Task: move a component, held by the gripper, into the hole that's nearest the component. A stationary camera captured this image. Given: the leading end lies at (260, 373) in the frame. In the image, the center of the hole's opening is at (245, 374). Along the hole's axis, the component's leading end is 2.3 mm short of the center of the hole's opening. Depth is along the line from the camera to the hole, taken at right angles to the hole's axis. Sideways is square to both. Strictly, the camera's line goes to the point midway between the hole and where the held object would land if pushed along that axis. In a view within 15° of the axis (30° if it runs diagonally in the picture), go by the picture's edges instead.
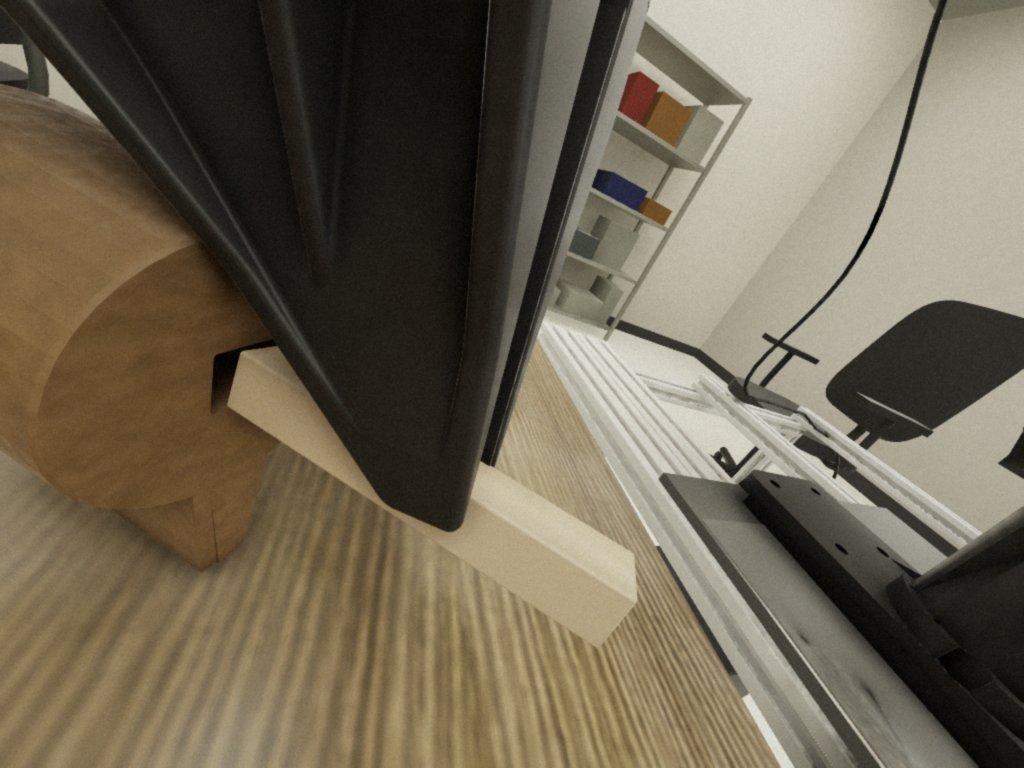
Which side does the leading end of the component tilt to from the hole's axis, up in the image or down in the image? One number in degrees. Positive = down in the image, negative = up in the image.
-1
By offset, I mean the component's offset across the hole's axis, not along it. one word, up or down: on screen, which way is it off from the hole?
up
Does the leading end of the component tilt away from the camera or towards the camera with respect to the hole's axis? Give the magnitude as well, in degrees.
0 deg
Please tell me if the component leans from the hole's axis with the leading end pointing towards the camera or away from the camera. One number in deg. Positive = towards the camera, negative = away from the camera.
0
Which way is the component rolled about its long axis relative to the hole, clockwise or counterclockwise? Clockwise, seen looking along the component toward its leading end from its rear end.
Clockwise
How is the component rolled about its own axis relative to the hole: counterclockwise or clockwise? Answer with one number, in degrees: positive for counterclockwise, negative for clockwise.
-8
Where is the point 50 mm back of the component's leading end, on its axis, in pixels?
(513, 533)
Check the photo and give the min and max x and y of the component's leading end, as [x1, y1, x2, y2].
[225, 342, 292, 407]
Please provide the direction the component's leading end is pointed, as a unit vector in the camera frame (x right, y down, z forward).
[-0.86, -0.50, 0.12]
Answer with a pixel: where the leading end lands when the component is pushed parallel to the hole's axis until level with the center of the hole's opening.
(250, 366)
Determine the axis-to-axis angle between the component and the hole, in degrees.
1 deg
